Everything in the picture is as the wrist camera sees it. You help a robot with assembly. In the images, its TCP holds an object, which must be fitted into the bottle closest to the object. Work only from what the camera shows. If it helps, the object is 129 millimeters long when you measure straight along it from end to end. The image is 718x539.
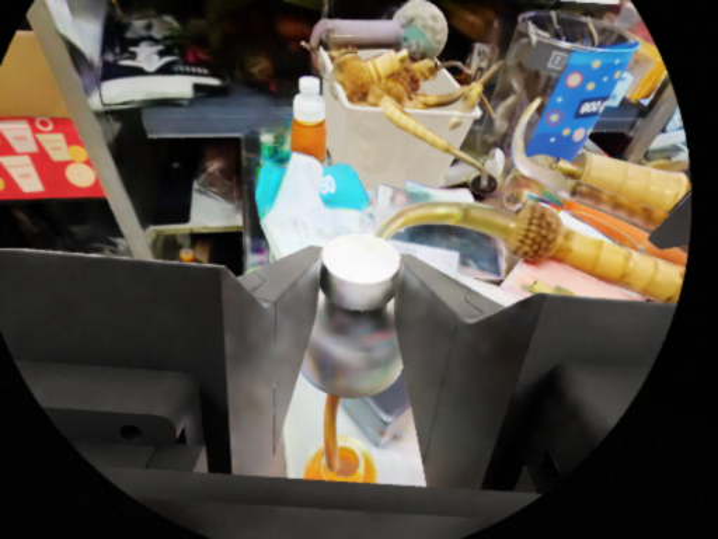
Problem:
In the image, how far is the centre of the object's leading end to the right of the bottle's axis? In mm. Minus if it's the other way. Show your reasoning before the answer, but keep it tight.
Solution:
Lower end at [332, 465], bottle at [344, 461]
Gap along the axis ≈ 6.7 mm
Pushed straight in, it lands at [332, 470]
Its miss has a component of 10.3 px to the left
Scale that way ≈ 2.01 px/mm
Offset = 10.3 / 2.01 = 5.1 mm
=> -5.1

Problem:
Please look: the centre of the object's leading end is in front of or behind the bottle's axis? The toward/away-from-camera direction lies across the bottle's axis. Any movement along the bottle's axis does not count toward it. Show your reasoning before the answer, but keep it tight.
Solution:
Lower end at [332, 465], bottle at [344, 461]
Gap along the axis ≈ 6.7 mm
Pushed straight in, it lands at [332, 470]
Its miss has a component of 11.5 px toward the viewer
Scale that way ≈ 2.13 px/mm
Offset = 11.5 / 2.13 = 5.4 mm
=> In front

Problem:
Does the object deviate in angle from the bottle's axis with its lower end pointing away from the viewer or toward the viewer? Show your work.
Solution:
If it were straight, the object would be seen about 17° from end-on
It's seen about 24° from end-on
Its back end leans 24 - 17 = 7° away from the viewer, so its lower end points toward the viewer
=> Toward

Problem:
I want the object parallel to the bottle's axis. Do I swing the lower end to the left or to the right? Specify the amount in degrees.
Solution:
1° left

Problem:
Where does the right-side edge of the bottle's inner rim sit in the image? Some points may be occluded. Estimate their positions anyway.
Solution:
[358, 463]

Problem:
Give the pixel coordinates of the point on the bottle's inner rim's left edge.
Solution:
[329, 458]

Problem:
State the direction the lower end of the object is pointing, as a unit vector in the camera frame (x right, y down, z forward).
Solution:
[-0.09, 0.77, 0.64]

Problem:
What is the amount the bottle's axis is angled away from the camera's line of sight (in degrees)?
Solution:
18

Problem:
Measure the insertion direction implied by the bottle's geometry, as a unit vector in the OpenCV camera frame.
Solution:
[-0.10, 0.68, 0.72]

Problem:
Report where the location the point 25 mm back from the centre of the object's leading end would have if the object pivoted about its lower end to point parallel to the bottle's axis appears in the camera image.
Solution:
[335, 446]
